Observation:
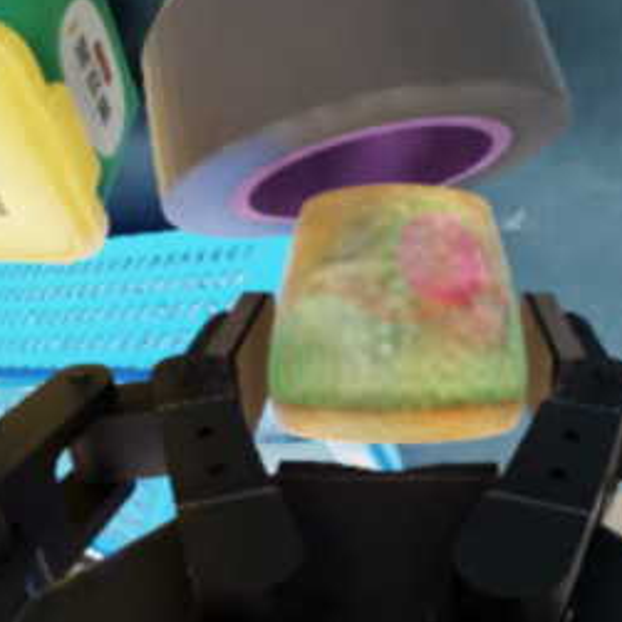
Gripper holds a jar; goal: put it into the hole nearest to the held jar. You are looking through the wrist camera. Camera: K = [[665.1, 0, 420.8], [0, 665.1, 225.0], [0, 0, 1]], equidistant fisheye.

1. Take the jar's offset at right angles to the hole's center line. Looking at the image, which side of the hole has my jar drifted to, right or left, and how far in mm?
Right, 3.8 mm

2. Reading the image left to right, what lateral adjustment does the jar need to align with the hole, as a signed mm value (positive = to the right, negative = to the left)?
-3.8 mm

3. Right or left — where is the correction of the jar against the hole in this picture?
Left

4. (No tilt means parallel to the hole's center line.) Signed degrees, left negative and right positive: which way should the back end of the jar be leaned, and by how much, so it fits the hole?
+14°

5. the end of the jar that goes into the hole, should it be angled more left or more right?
left

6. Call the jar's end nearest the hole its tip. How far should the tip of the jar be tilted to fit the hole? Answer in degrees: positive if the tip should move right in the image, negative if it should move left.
-14°
